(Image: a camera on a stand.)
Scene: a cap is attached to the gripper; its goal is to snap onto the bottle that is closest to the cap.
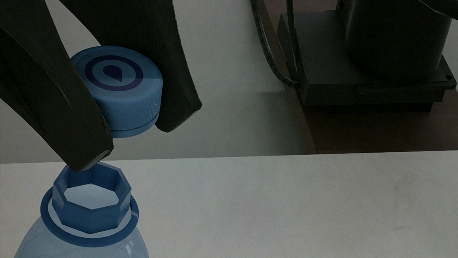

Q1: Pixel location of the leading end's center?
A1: (109, 106)
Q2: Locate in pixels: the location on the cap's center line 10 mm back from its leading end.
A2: (112, 81)
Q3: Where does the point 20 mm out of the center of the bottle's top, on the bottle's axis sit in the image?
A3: (97, 139)
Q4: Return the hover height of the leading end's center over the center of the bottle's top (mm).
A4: 33.1 mm
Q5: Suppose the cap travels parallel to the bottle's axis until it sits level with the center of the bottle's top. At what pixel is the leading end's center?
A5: (100, 183)
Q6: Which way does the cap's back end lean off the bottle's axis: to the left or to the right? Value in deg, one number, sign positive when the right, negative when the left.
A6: 1
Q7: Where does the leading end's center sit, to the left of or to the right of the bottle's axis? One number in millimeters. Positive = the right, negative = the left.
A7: 2.5
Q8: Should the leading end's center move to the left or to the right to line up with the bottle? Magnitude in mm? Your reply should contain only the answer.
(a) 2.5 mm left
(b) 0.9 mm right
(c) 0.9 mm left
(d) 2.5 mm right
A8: a
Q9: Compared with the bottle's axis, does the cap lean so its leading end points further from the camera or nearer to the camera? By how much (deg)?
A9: Nearer, 2°
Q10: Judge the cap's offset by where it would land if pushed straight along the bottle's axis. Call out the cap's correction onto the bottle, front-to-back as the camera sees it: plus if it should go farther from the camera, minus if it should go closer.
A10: -1.4 mm
